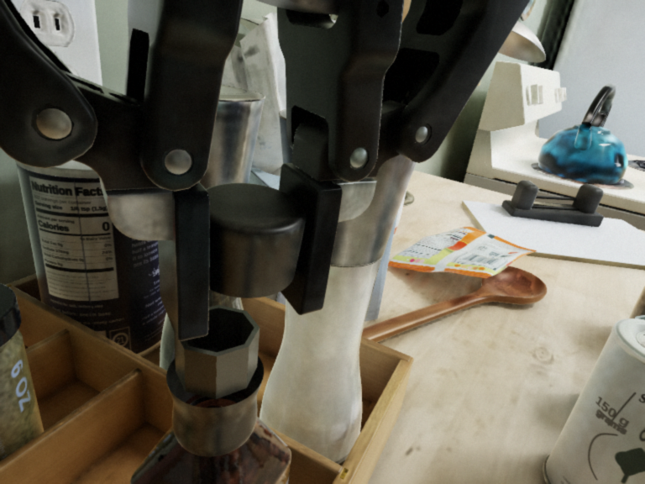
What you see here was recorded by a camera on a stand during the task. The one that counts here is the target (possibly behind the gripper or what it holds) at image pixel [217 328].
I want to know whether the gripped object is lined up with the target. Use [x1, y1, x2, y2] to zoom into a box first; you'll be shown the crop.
[90, 160, 350, 420]
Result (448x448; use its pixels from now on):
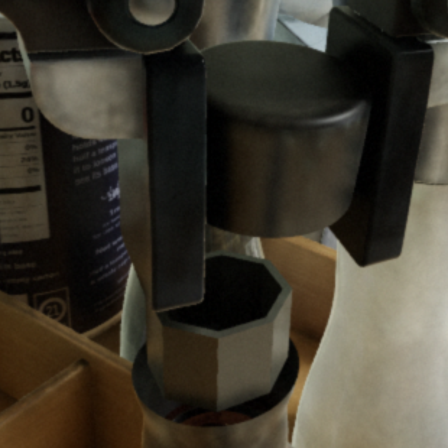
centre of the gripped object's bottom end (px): [266, 184]
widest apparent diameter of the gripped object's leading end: 178 px
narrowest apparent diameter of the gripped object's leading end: 97 px
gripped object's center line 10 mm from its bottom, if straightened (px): [269, 124]
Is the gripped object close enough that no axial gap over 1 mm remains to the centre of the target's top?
no
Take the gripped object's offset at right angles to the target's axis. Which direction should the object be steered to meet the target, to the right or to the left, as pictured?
It should be steered to the left.
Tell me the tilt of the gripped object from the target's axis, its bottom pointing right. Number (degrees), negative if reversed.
-2.4
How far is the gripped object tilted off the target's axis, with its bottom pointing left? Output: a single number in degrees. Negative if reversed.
2.4
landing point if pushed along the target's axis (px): [262, 273]
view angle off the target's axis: 52.9°
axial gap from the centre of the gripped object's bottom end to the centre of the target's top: 16.6 mm
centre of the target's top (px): [220, 290]
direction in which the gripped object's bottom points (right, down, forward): [-0.17, 0.86, 0.48]
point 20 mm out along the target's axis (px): [221, 177]
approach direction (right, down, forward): [-0.12, 0.90, 0.42]
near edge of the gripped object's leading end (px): [266, 238]
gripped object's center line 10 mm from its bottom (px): [272, 127]
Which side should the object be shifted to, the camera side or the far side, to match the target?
The camera side, 4.3 mm.
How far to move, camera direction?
4.3 mm toward the camera.
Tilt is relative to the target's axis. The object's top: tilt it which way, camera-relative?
Away from the camera.
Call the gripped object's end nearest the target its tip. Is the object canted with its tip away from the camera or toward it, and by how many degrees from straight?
Tip away from the camera, 4.8°
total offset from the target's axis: 7.8 mm
